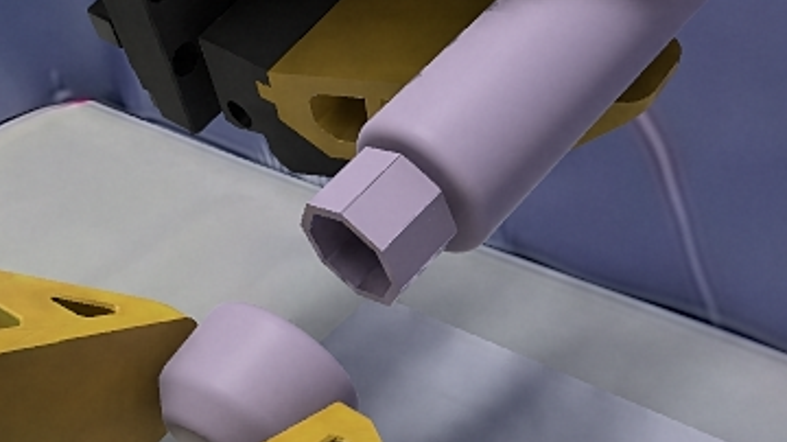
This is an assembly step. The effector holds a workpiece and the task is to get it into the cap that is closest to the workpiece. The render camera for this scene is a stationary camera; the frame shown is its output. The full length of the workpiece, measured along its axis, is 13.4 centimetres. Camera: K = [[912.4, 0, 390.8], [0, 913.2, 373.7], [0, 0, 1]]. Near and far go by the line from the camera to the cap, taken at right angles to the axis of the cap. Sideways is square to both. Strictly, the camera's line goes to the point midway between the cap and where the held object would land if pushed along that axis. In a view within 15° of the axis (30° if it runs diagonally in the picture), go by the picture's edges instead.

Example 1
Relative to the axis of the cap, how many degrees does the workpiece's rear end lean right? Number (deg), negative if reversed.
+6
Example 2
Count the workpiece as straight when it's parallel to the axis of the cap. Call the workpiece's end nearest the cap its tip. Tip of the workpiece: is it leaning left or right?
Left.
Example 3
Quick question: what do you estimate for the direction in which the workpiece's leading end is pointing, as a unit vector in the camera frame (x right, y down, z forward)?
[-0.64, 0.70, -0.32]
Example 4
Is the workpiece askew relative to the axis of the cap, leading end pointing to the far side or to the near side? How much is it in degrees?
far side, 4°
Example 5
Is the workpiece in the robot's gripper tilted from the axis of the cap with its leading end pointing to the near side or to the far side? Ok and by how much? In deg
far side, 4°
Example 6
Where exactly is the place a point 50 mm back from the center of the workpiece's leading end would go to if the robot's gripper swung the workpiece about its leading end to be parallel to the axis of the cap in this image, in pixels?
(539, 14)
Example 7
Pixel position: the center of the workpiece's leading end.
(349, 256)
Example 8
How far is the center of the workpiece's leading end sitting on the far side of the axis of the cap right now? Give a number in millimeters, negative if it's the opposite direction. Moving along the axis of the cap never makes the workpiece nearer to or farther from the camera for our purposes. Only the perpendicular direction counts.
-1.7
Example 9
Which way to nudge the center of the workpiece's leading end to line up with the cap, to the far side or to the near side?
far side
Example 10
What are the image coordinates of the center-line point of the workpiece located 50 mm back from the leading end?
(577, 26)
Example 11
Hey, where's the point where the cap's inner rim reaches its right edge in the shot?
(350, 403)
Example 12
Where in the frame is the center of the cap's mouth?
(290, 356)
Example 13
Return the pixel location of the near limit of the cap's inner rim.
(308, 335)
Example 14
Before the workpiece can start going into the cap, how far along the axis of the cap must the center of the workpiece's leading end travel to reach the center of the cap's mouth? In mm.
14.7 mm
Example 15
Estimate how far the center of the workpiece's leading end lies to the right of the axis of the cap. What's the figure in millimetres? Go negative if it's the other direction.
-1.9
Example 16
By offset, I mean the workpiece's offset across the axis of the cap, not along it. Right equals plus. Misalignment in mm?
-1.9 mm
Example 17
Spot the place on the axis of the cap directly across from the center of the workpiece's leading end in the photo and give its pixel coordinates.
(357, 270)
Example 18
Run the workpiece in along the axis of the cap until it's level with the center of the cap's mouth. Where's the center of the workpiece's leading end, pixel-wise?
(281, 343)
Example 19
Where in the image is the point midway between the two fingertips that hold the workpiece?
(678, 12)
